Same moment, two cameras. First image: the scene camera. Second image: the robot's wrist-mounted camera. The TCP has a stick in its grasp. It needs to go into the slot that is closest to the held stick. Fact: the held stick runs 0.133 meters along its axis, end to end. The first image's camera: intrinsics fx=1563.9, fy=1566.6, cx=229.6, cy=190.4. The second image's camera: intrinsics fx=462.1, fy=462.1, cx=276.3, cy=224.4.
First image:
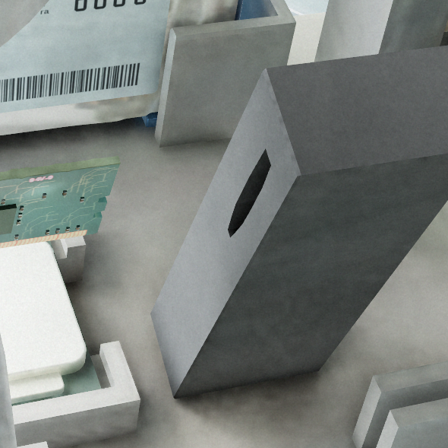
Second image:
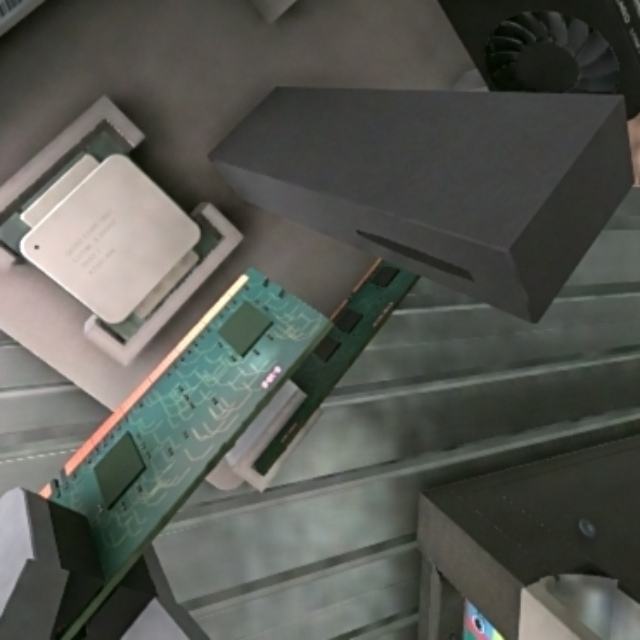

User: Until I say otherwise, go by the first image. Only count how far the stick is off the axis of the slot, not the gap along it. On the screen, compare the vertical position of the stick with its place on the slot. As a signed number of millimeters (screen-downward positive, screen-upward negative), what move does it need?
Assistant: +4.3 mm
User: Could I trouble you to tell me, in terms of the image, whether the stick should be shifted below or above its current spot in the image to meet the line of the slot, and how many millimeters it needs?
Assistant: Below, 4.3 mm
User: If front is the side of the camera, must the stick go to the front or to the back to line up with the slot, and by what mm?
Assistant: To the front, 13.7 mm.
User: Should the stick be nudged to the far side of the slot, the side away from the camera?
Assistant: No
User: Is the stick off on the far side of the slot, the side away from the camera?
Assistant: Yes
